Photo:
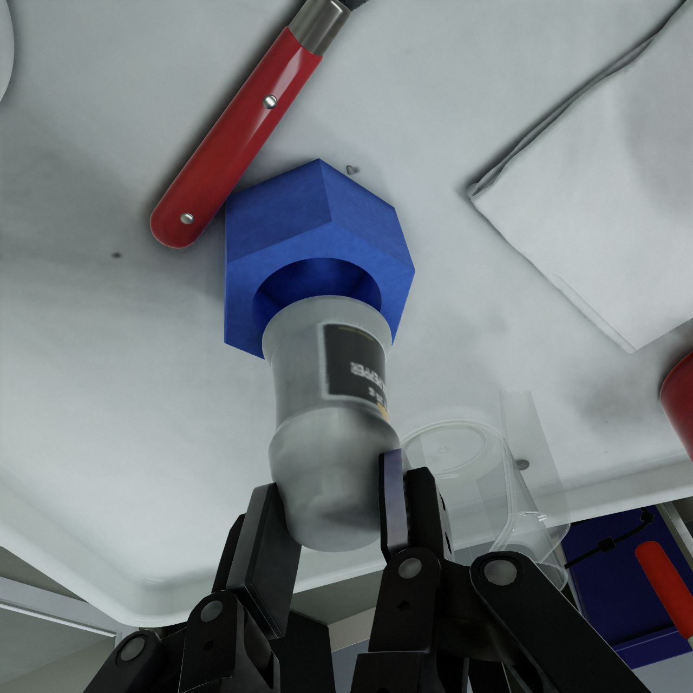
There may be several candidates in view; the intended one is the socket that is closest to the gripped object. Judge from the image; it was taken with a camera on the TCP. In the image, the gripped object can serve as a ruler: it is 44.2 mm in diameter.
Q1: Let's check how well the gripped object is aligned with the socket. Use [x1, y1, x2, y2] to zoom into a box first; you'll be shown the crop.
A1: [140, 150, 560, 570]
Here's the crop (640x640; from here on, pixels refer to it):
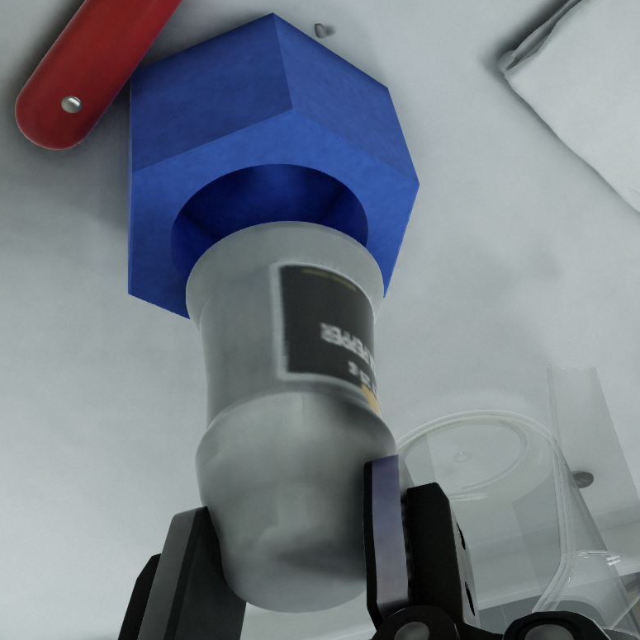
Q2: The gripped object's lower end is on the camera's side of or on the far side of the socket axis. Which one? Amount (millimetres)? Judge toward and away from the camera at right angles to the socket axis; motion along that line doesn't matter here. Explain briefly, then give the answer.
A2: Leading end at (284, 291), socket at (270, 242)
Gap along the axis ≈ 9.0 mm
Pushed straight in, it lands at (280, 264)
Its miss has a component of 22.9 px away from the camera
Scale that way ≈ 3.13 px/mm
Offset = 22.9 / 3.13 = 7.3 mm
Answer: Far side, 7.3 mm
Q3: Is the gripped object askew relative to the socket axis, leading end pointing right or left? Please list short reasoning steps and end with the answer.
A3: Leading end at (284, 291)
50 mm back along its center line: (297, 482)
If it were straight, that would be at (315, 480)
The difference has a component of 18.0 px left
At about 5.27 px/mm, that's 18.0 / 5.27 = 3.4 mm
Its tail end leans asin(3.4 / 50) = 4° that way, so its leading end points right
Answer: Right
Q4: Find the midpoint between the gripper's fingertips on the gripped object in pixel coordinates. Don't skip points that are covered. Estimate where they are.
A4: (302, 512)
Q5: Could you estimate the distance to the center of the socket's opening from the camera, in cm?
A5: 21.6 cm
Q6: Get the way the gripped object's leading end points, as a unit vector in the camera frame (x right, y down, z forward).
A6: [-0.07, -0.73, 0.68]
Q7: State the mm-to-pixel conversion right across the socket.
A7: 4.4
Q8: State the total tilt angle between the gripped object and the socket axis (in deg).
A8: 4 deg
